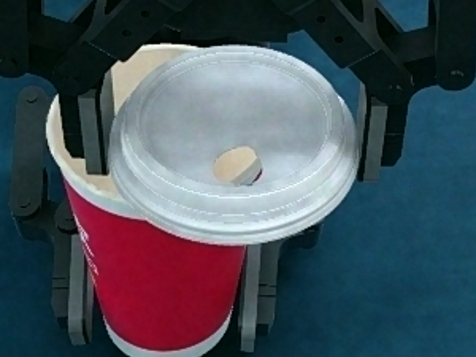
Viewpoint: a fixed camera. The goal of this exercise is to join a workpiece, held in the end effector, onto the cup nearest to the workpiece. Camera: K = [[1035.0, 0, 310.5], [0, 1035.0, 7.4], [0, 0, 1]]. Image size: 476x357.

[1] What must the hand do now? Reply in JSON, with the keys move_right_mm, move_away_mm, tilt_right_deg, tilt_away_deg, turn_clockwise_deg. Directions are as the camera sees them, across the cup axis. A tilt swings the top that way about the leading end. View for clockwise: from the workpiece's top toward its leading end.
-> {"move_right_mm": -24.1, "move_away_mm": 19.8, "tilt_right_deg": 1, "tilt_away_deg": -1, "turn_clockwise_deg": 0}

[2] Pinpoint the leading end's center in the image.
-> (234, 146)

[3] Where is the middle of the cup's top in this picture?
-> (163, 116)

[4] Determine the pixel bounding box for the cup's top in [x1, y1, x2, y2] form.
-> [45, 42, 277, 203]

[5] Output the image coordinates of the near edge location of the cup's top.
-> (159, 204)

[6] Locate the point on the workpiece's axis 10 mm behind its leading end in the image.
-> (235, 124)

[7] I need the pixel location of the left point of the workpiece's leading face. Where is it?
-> (108, 149)

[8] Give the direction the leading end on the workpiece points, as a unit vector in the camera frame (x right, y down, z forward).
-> [-0.05, 0.79, 0.61]

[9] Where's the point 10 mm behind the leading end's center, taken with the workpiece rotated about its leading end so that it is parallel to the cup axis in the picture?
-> (235, 125)

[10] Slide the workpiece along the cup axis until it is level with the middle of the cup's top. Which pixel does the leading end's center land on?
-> (234, 157)
